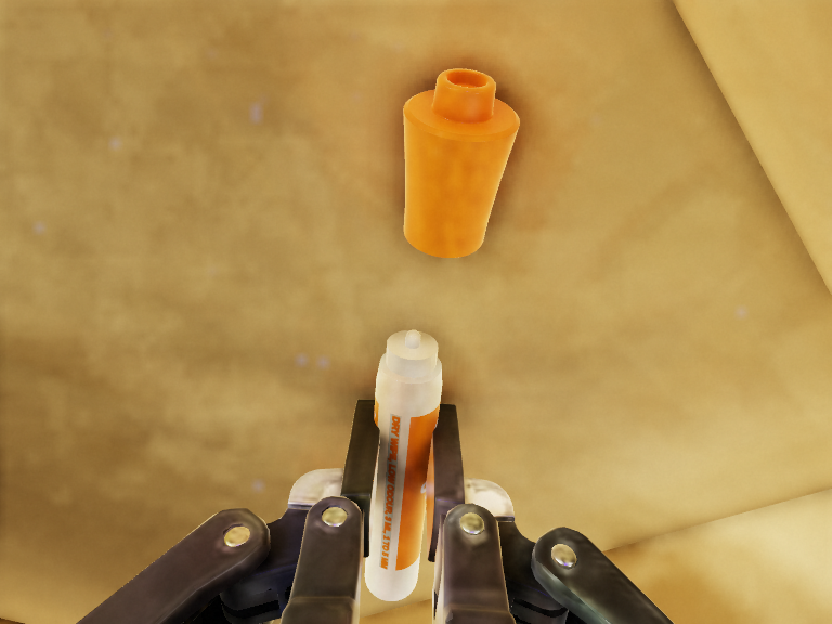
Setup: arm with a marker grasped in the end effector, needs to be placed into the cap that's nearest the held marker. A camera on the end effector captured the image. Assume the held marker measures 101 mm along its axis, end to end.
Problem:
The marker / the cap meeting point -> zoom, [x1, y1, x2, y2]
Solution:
[250, 80, 600, 430]
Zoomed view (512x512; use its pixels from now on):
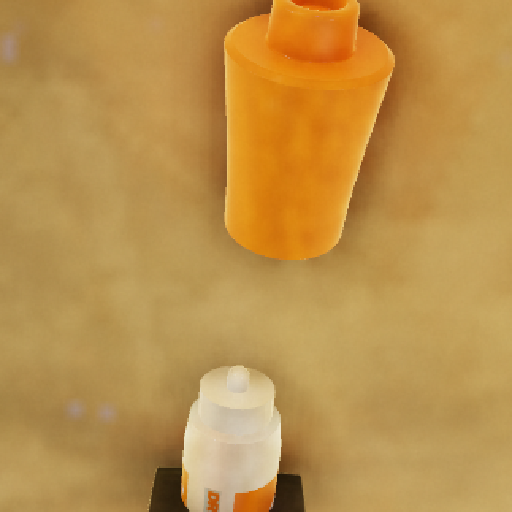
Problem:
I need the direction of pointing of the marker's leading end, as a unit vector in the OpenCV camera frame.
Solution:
[0.08, -0.85, -0.52]
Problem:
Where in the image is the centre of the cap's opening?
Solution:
[283, 223]
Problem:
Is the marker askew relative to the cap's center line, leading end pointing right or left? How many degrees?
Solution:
2° left
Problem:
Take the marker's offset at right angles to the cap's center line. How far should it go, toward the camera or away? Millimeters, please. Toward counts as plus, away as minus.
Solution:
+4.4 mm
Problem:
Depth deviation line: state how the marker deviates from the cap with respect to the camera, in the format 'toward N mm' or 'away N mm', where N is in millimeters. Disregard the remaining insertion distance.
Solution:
away 4.4 mm
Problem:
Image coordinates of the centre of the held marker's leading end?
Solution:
[239, 367]
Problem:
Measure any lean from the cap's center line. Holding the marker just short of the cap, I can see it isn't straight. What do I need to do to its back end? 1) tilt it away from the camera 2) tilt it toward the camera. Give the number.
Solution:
1
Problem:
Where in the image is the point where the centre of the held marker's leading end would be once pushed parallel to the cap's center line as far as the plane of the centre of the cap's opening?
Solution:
[259, 200]
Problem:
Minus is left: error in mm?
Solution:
-3.5 mm
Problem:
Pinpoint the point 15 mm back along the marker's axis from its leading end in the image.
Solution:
[232, 438]
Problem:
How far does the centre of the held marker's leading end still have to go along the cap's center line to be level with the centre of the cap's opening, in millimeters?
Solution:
32.9 mm
